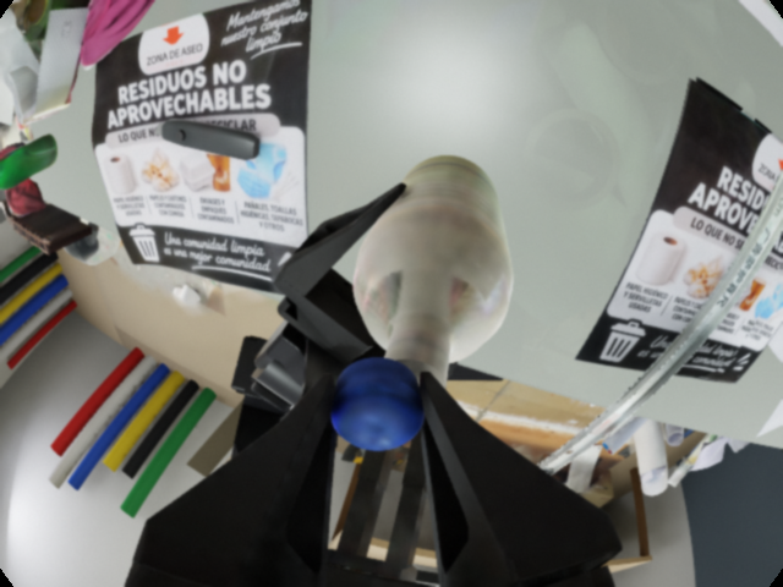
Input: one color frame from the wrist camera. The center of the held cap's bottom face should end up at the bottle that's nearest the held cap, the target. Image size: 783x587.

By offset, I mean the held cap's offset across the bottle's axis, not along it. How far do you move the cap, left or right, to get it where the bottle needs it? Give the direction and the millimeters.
10.6 mm right
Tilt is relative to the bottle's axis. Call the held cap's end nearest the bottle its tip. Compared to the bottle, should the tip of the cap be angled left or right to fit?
Right.
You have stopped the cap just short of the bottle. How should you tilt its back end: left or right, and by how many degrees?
Left, 11°
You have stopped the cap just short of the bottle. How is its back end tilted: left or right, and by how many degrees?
Right, 11°
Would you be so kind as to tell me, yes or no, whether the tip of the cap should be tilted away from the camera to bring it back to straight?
No
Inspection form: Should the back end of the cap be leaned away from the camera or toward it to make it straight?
The back end should be leaned 20° away from the camera.
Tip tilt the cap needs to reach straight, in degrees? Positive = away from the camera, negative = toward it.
-20°
